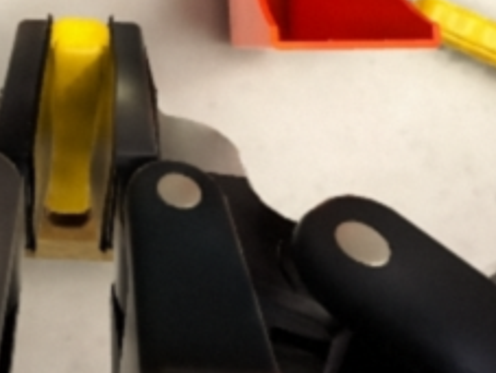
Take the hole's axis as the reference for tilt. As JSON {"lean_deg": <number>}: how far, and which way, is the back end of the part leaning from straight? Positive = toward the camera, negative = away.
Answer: {"lean_deg": -10.9}
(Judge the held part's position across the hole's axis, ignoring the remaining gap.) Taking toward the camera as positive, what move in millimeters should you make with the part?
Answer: -9.9 mm
